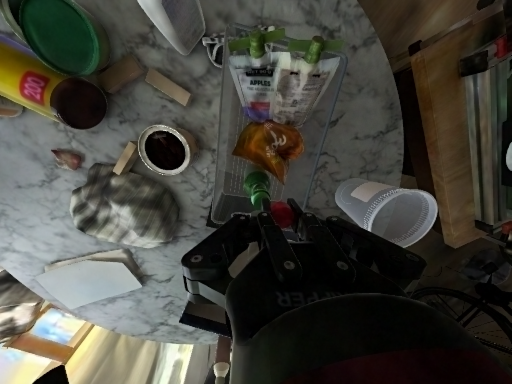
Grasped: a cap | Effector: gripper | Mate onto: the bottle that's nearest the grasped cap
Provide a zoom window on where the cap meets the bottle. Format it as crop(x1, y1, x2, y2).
crop(230, 160, 330, 260)
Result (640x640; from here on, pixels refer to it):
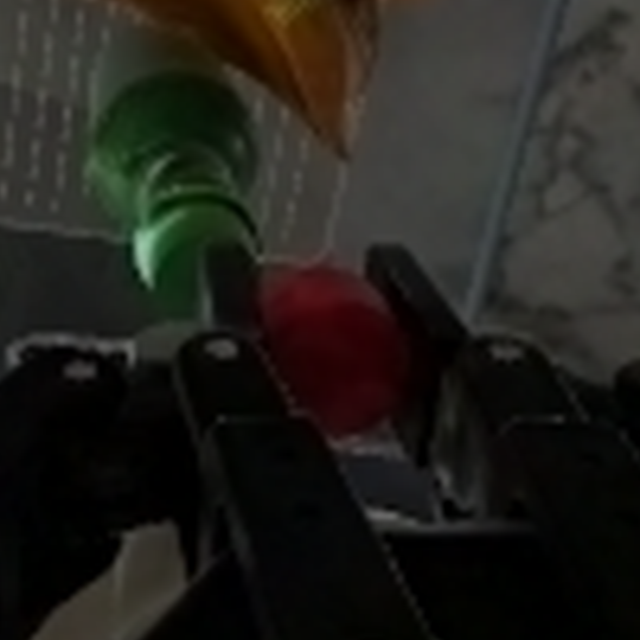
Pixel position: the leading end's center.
x=315, y=334
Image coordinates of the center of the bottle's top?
x=207, y=287
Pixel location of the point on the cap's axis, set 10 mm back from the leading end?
x=328, y=364
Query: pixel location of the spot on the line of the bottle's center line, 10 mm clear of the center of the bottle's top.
x=213, y=310
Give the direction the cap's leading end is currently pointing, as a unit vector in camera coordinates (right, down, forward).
[-0.06, -0.33, 0.94]
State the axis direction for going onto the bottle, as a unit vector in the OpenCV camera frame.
[-0.06, -0.33, 0.94]
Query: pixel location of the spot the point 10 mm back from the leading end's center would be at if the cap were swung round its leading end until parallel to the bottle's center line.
x=328, y=364
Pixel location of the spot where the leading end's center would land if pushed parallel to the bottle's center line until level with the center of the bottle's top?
x=285, y=267
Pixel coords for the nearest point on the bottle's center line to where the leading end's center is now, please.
x=225, y=356
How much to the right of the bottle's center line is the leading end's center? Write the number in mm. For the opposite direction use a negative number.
15
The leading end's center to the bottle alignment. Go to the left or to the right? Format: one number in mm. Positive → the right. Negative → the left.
-15
